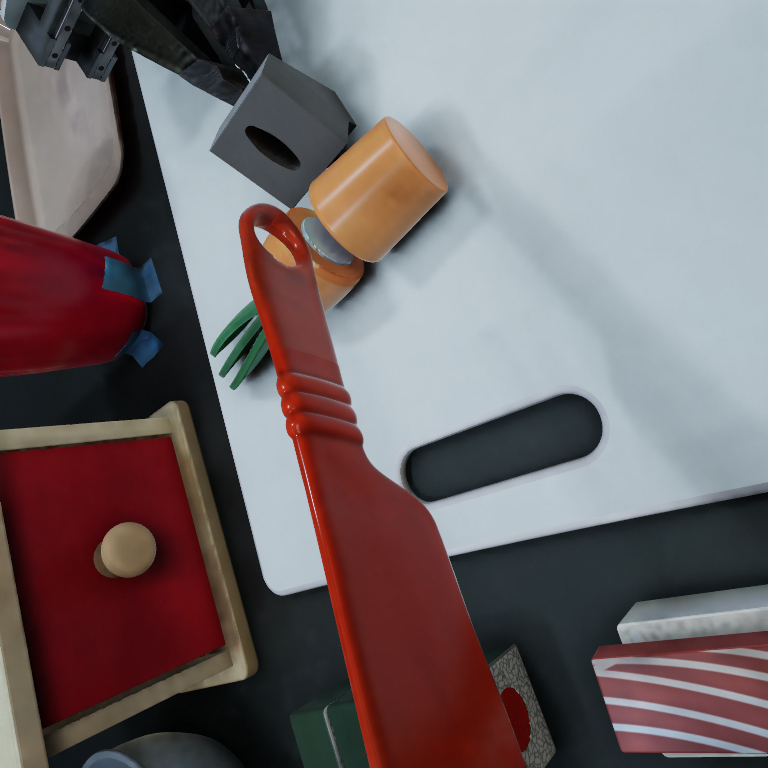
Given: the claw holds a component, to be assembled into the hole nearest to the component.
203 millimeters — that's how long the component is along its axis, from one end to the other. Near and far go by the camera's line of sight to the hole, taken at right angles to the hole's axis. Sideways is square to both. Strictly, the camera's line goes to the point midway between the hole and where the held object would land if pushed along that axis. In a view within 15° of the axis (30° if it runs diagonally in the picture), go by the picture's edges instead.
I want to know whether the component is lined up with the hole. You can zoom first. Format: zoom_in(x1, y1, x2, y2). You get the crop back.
zoom_in(20, 0, 490, 470)
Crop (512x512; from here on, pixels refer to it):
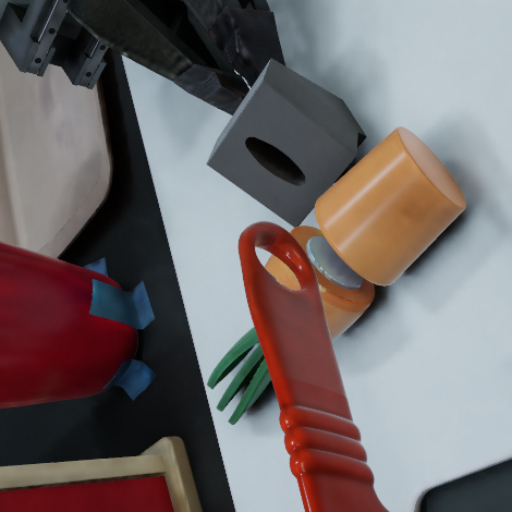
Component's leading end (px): (266, 230)
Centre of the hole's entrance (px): (276, 162)
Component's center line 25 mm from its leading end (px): (288, 297)
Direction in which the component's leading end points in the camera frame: [-0.31, -0.81, 0.49]
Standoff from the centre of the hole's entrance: 68 mm
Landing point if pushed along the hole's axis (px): (291, 127)
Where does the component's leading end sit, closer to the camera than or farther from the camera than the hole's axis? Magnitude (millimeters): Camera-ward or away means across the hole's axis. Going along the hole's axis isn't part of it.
14 mm closer
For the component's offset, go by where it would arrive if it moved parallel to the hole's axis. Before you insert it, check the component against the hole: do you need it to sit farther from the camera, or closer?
Farther
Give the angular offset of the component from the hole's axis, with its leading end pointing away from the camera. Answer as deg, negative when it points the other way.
-5
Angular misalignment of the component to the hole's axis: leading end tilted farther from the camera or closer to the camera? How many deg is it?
5° closer
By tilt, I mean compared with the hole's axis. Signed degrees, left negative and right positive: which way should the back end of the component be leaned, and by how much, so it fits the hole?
-21°
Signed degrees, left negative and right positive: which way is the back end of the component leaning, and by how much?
+21°
